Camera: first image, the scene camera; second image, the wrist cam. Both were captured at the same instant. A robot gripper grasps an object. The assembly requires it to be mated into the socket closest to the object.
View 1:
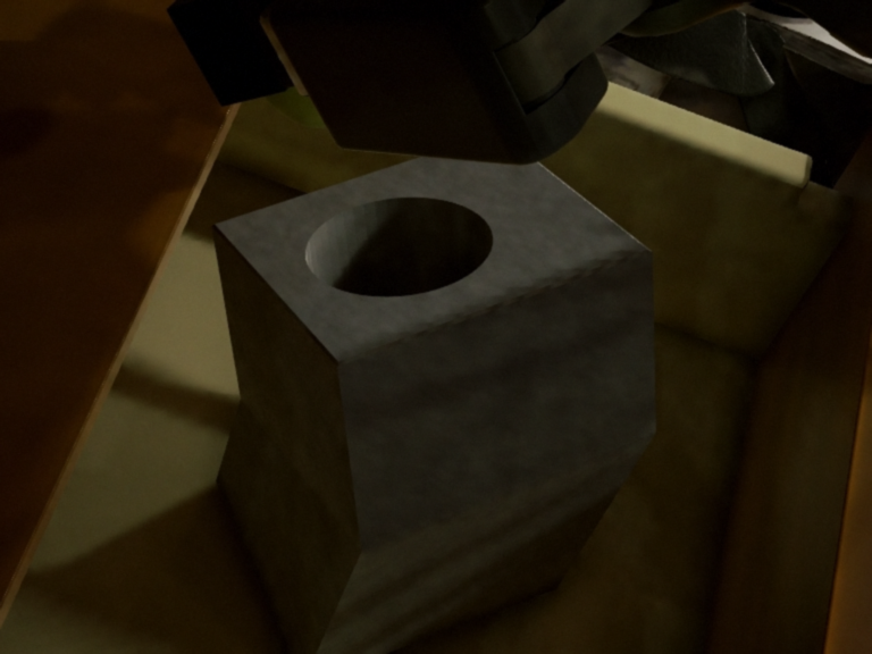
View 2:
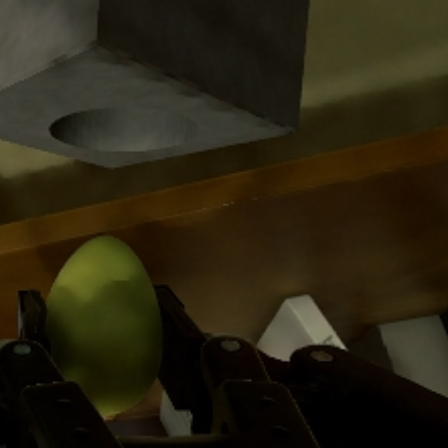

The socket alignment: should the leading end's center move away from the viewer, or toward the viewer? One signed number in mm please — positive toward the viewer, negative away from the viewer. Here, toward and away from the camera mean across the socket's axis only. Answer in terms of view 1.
+7.2

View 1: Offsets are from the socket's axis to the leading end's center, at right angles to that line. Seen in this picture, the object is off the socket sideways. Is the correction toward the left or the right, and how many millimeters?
Toward the right, 12.7 mm

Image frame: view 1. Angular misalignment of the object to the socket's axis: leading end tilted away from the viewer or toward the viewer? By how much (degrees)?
1° away
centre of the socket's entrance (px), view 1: (399, 245)
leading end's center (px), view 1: (322, 123)
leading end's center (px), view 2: (106, 235)
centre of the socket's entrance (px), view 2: (122, 132)
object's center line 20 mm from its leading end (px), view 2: (101, 302)
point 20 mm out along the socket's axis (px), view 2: (116, 206)
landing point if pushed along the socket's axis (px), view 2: (112, 146)
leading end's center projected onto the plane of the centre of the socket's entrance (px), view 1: (336, 234)
